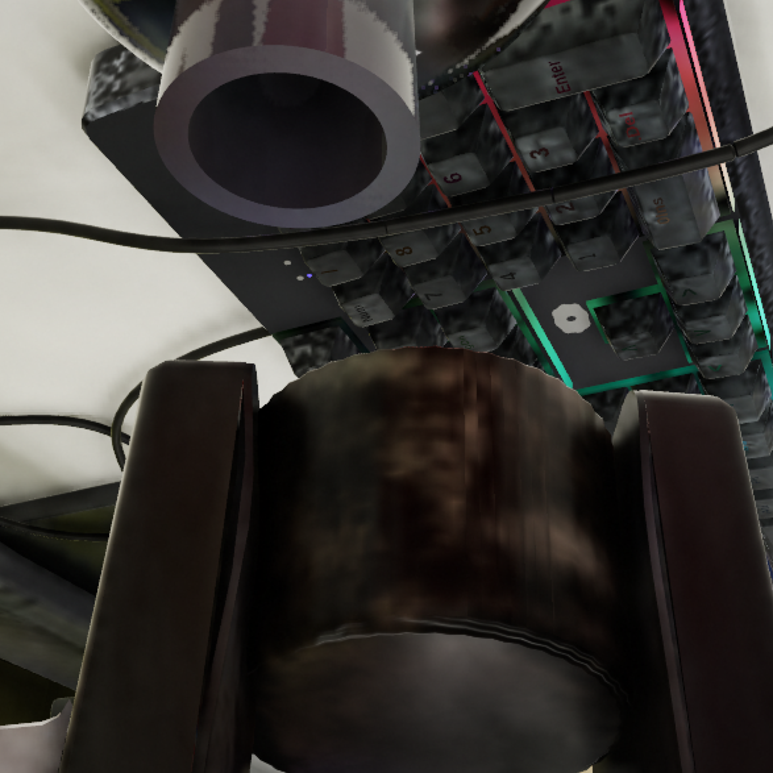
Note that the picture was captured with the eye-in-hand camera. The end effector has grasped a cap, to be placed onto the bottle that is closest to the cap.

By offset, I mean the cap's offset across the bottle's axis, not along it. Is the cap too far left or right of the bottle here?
right

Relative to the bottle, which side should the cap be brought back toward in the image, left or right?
Left

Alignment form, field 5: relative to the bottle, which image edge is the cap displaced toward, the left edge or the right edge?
Right edge

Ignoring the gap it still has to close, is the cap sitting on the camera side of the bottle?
Yes

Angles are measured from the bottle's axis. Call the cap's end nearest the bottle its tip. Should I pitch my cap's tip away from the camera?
No.

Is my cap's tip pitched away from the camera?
Yes.

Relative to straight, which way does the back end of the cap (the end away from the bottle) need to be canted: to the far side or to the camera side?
Far side
